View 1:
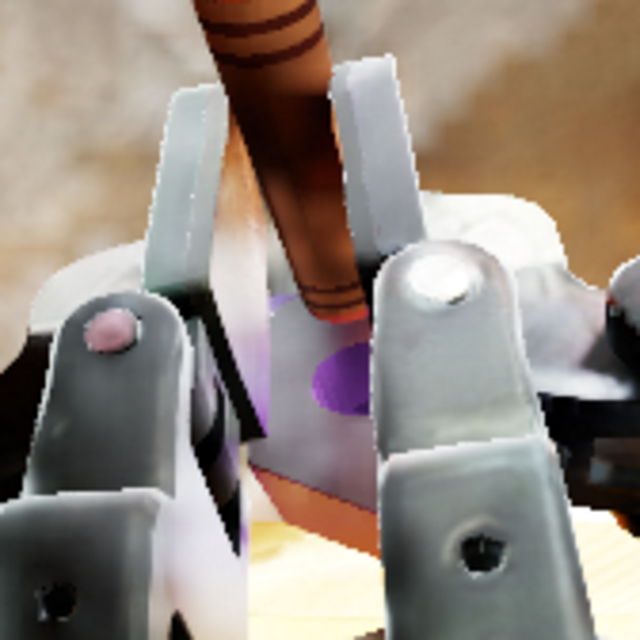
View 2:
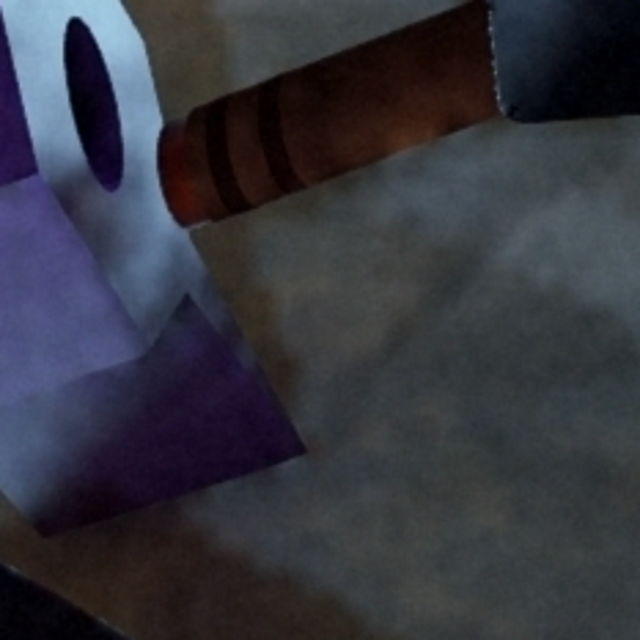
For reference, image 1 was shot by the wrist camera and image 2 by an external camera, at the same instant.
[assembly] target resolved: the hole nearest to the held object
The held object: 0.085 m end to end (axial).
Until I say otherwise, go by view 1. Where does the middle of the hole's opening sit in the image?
x=369, y=377
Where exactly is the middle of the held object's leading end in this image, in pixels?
x=346, y=303
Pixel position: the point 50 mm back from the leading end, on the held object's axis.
x=287, y=106
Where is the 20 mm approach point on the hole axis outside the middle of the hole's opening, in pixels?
x=347, y=310
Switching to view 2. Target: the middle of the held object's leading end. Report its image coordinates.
x=172, y=177
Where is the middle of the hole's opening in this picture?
x=93, y=103
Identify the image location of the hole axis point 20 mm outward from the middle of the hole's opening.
x=315, y=27
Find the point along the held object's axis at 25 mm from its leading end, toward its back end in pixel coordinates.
x=437, y=75
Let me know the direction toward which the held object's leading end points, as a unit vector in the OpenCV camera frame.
[-0.89, 0.30, 0.35]
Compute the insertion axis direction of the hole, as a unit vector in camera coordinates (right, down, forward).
[-0.92, 0.27, 0.29]
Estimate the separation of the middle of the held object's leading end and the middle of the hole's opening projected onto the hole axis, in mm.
2 mm
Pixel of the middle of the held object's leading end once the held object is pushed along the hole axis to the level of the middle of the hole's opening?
x=153, y=184
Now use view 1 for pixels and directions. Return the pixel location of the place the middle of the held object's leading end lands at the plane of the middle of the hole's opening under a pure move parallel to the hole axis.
x=348, y=309
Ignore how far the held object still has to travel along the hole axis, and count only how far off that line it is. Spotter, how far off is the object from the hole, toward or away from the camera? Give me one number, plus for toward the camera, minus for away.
-12 mm
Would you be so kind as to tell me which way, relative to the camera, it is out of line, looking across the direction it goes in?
Away from the camera
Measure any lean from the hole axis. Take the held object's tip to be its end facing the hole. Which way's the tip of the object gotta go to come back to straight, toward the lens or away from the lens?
Toward
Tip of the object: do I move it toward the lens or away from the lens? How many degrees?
Toward the lens, 4°
